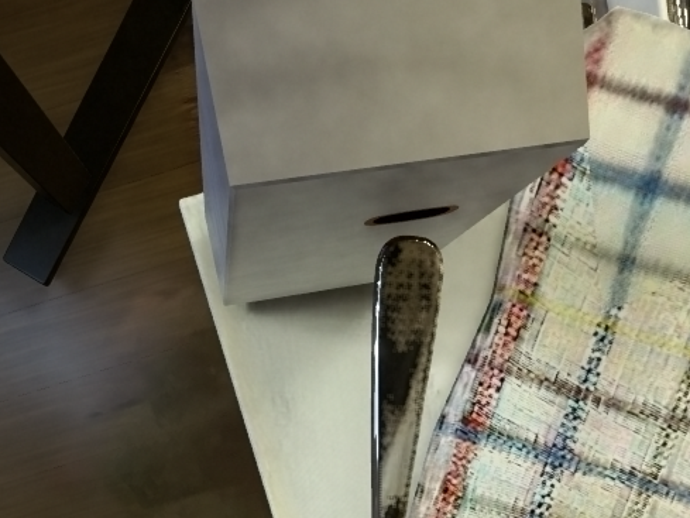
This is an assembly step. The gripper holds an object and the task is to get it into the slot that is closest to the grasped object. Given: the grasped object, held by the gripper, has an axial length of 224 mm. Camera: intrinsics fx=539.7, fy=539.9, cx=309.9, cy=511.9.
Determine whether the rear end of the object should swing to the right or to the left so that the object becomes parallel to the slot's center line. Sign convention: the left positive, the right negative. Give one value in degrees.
-13
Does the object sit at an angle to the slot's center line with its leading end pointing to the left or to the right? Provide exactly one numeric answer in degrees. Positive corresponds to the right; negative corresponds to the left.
13
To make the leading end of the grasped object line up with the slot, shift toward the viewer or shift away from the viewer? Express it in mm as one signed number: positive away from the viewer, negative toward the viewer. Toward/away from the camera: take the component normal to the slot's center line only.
-1.7
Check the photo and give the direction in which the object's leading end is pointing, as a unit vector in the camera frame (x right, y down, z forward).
[0.05, -0.96, -0.26]
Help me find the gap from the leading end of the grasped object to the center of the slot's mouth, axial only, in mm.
4.4
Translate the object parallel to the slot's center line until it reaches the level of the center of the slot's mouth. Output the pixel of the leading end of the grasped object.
[410, 217]
